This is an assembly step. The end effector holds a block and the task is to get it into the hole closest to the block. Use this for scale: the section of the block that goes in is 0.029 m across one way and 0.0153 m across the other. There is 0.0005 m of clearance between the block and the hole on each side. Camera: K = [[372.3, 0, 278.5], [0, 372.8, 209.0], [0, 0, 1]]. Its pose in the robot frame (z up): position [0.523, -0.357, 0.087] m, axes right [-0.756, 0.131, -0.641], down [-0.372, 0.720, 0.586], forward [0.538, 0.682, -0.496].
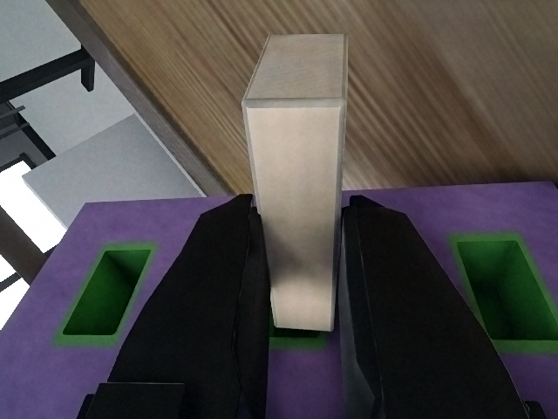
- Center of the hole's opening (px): (291, 286)
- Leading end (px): (307, 283)
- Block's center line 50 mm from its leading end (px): (303, 120)
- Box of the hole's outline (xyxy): [256, 245, 320, 337]
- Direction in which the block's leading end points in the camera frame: [0.07, 0.74, 0.67]
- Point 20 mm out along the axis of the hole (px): (282, 239)
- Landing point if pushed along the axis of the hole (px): (308, 286)
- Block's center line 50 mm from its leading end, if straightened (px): (286, 124)
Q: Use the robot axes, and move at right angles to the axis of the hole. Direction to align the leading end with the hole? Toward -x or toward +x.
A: +x
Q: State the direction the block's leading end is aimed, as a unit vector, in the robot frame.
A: [0.03, 1.00, 0.06]
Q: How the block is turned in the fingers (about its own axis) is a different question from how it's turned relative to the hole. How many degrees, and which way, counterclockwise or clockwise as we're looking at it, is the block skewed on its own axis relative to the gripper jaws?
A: 4.7 degrees clockwise
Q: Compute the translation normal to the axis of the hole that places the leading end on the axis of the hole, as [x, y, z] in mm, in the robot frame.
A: [3.6, 0.0, 2.8]
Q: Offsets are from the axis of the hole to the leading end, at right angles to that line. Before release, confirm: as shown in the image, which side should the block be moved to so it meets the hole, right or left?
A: Left
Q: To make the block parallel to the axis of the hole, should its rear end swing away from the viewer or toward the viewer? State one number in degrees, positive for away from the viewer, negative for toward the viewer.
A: -1.1
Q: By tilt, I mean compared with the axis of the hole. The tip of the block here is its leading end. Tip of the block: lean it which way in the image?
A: Right
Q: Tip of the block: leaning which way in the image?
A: Left
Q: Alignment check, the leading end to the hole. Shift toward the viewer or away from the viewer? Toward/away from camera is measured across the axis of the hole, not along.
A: Away
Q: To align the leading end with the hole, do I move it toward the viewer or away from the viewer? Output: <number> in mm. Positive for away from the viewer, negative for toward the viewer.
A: 1
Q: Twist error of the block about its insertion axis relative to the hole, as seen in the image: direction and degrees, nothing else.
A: clockwise 2.4°
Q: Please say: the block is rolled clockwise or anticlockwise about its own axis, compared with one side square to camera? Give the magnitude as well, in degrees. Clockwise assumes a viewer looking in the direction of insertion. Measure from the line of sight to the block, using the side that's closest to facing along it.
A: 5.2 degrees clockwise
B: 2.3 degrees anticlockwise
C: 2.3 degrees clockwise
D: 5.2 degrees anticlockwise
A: A
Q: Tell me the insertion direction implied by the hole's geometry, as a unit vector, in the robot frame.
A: [0.00, 1.00, 0.00]
